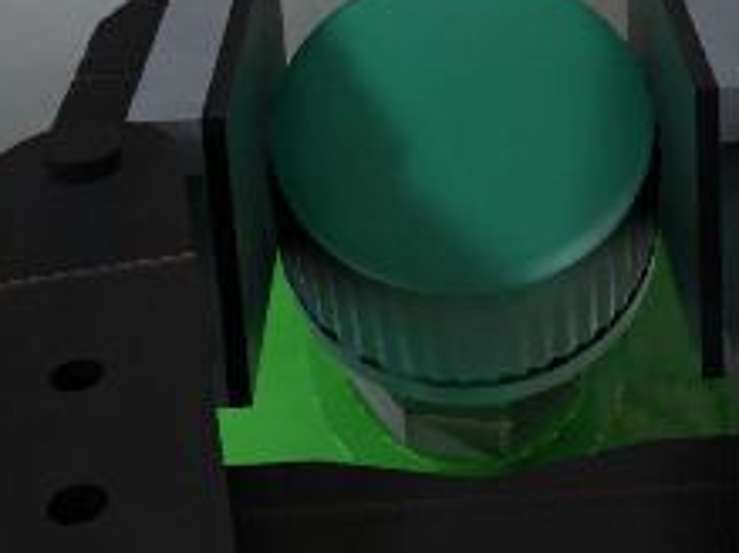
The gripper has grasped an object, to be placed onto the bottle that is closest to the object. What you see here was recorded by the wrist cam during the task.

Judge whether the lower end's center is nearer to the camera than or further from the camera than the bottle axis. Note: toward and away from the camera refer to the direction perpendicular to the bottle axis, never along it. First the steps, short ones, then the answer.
Lower end at (467, 224), bottle at (468, 289)
Gap along the axis ≈ 26.2 mm
Pushed straight on, it lands at (466, 327)
Its miss has a component of 38.1 px nearer to the camera
Scale that way ≈ 10.35 px/mm
Offset = 38.1 / 10.35 = 3.7 mm
So: Nearer
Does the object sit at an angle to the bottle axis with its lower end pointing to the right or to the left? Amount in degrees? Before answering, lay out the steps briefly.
Lower end at (467, 224)
10 mm back along its center line: (463, 159)
If it were straight, that would be at (468, 176)
The difference has a component of 4.7 px to the left
At about 12.62 px/mm, that's 4.7 / 12.62 = 0.4 mm
Its top leans asin(0.4 / 10) = 2° that way, so its lower end points to the right
So: 2° right
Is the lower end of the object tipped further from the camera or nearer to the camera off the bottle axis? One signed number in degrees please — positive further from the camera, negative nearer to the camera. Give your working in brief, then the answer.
Lower end at (467, 224)
10 mm back along its center line: (463, 159)
If it were straight, that would be at (468, 176)
The difference has a component of 18.3 px further from the camera
At about 11.93 px/mm, that's 18.3 / 11.93 = 1.5 mm
Its top leans asin(1.5 / 10) = 9° that way, so its lower end points nearer to the camera
So: -9
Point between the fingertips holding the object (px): (458, 58)
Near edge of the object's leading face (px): (464, 406)
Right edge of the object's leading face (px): (656, 223)
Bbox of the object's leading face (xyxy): [281, 67, 656, 406]
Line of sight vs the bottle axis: 19°
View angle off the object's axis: 30°
